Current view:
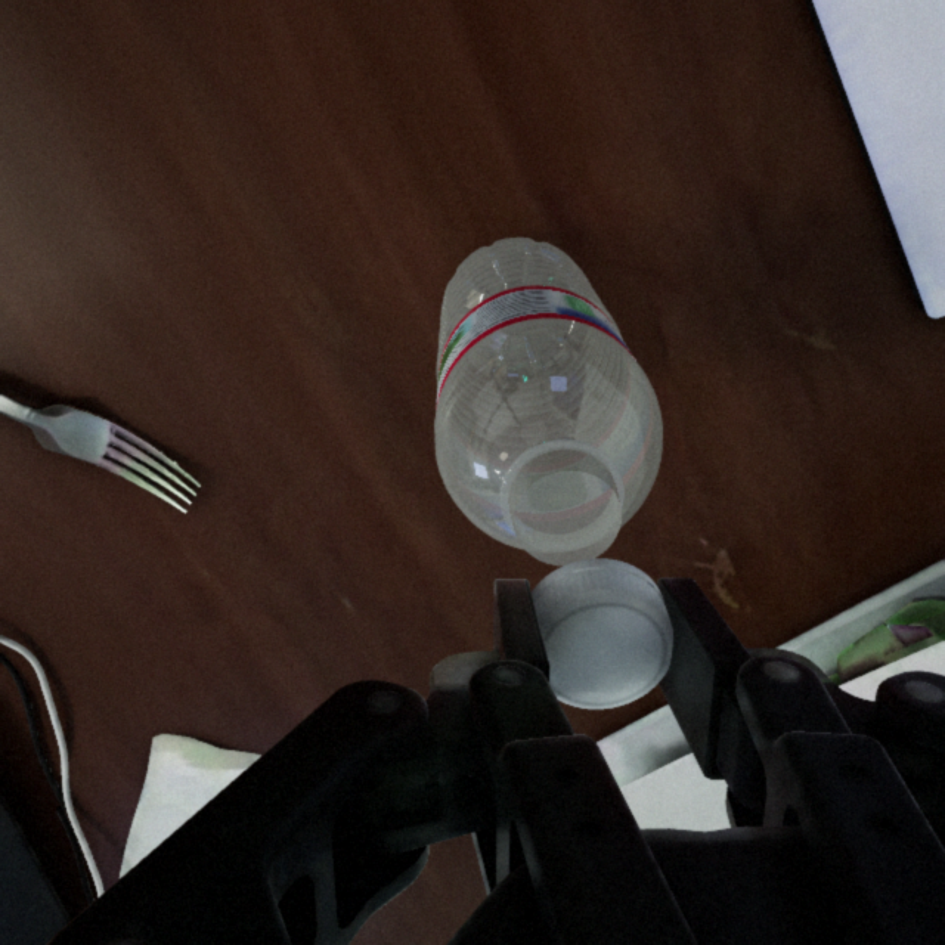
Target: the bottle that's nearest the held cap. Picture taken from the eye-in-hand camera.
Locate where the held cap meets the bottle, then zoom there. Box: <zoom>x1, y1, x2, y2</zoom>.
<zoom>360, 440, 670, 750</zoom>
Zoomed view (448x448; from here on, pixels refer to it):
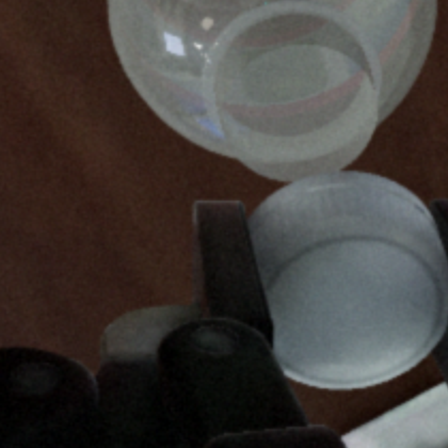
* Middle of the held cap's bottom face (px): (336, 258)
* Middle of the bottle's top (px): (299, 115)
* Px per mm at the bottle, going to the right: 6.4
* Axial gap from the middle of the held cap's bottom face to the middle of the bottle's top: 27.3 mm
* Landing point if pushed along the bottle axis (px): (311, 158)
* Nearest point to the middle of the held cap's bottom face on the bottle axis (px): (323, 210)

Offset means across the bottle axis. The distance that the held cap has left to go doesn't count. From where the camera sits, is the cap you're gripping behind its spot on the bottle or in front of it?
Behind

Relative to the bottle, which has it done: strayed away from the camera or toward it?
away
